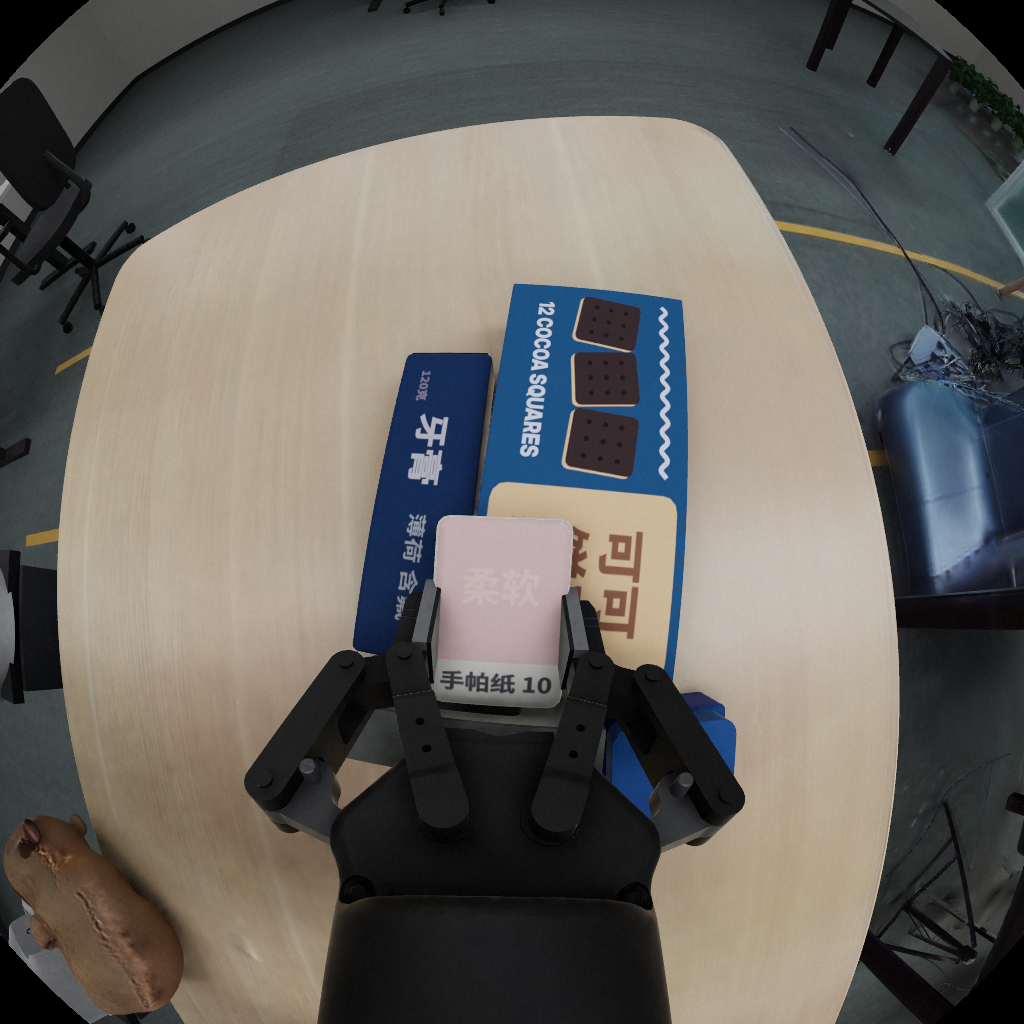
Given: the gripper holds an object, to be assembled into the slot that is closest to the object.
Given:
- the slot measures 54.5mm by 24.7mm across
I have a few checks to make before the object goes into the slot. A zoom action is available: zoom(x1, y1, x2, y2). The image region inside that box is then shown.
zoom(390, 470, 730, 810)
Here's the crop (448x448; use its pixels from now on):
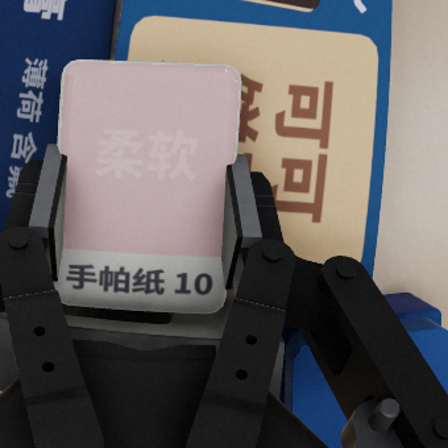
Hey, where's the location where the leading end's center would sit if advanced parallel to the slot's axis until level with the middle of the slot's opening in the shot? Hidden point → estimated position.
(136, 314)
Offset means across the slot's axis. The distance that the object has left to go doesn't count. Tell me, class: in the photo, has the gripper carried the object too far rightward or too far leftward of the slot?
It has carried it too far rightward.
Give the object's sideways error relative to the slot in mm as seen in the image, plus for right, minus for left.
+15 mm
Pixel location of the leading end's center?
(136, 305)
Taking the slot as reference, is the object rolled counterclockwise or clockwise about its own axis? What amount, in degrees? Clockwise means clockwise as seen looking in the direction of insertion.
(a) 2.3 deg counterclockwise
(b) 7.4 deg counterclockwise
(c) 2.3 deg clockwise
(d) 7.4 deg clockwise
b
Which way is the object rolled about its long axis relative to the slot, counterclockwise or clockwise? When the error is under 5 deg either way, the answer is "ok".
counterclockwise
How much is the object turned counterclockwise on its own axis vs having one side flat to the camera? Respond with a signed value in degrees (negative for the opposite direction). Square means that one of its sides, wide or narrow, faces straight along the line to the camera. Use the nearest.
+1.3
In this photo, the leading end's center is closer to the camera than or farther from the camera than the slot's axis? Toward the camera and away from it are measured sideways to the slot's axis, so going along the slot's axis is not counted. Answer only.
closer
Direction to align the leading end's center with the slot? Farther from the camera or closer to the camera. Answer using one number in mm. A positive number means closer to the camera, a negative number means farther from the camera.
-4
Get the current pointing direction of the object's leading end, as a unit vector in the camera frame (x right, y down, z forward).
[-0.07, 0.98, -0.20]
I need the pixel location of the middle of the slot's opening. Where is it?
(88, 307)
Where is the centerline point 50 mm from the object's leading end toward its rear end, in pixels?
(147, 148)
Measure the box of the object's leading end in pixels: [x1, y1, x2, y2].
[54, 293, 219, 316]
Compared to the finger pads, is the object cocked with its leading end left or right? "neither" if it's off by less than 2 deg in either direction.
neither
